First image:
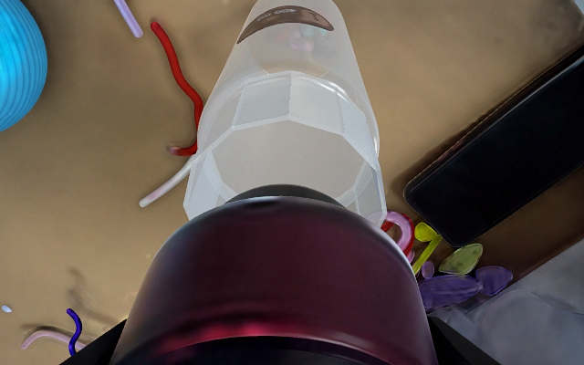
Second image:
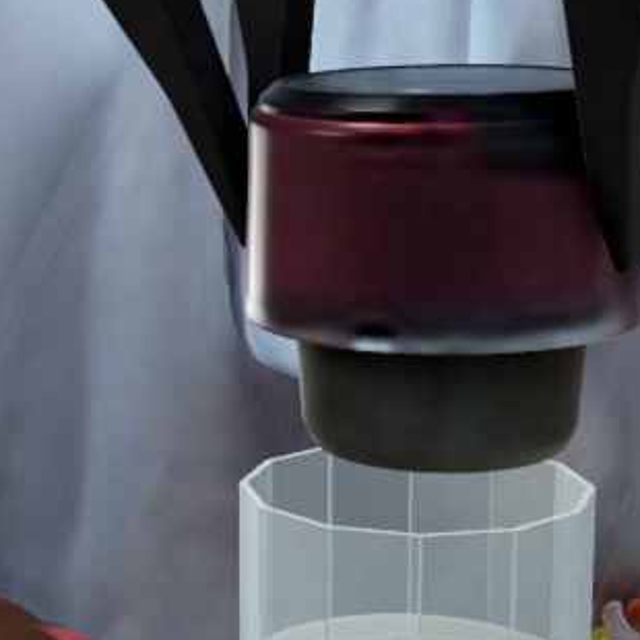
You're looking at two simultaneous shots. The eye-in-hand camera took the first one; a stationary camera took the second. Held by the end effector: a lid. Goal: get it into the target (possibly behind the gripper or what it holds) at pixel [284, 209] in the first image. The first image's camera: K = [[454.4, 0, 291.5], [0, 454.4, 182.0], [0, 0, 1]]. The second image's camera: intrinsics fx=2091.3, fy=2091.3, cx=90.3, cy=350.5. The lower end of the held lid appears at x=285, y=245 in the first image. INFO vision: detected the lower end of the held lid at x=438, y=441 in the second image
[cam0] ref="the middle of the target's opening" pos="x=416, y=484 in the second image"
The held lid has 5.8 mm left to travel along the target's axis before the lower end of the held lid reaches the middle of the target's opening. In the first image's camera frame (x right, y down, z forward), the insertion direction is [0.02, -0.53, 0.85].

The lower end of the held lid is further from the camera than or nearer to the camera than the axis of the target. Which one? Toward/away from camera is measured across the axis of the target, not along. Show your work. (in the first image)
The first image: leading end at x=285, y=245, target at x=284, y=209
The second image: leading end at x=438, y=441, target at x=416, y=484
Let g be the gap along the axis, d the offset away from the first image's camera, and s the offset to the right in the first image
s ≈ 0.7 mm
In the first image it looks 10.7 mm out along the axis: 0.58 g + 0.82 d = 10.7
In the second image it looks 7.8 mm out along the axis: 0.96 g + 0.24 d + 0.13 s = 7.8
Solving: g = 5.8 mm, d = 9.0 mm
=> Further
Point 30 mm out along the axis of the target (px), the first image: x=280, y=279
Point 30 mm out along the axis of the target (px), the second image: x=418, y=318
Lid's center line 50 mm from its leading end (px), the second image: x=442, y=165
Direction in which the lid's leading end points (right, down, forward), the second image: [0.02, 0.98, 0.21]
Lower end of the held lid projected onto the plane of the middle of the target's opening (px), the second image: x=437, y=473
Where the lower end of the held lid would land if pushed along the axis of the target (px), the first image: x=285, y=233
